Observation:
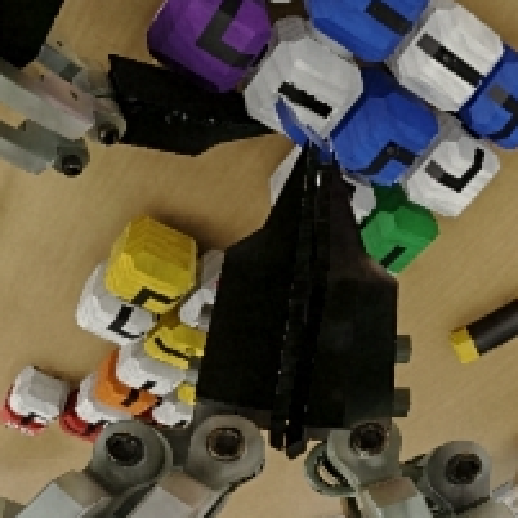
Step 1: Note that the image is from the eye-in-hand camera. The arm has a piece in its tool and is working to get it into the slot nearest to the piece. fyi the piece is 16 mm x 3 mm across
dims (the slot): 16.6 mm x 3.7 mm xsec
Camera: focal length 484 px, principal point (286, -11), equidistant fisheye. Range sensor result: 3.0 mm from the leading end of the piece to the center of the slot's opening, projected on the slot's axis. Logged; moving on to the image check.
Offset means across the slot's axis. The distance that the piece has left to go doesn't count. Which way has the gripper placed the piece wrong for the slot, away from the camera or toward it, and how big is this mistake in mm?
Away from the camera, 2.6 mm.

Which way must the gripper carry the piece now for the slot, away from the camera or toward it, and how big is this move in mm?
Toward the camera, 2.6 mm.

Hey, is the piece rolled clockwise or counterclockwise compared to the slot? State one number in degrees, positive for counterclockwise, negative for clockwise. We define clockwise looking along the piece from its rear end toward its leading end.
-13

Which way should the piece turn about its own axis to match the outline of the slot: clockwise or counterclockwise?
Counterclockwise

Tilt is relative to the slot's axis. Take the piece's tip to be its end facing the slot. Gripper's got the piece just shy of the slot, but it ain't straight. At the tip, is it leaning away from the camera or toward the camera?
Away

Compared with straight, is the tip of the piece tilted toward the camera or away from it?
The tip is tilted 9° away from the camera.

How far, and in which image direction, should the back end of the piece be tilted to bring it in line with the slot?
6° to the left

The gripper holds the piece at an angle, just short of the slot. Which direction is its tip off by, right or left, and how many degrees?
Left, 6 degrees

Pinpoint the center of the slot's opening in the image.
(306, 101)

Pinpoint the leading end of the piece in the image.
(295, 117)

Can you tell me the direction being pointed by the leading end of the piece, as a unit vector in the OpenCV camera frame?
[-0.15, -0.08, 0.99]

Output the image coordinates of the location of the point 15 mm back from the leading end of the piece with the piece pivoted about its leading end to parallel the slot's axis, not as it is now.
(302, 147)

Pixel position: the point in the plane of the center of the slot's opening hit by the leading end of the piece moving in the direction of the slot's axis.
(294, 112)

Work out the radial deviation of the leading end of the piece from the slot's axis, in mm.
4.7 mm
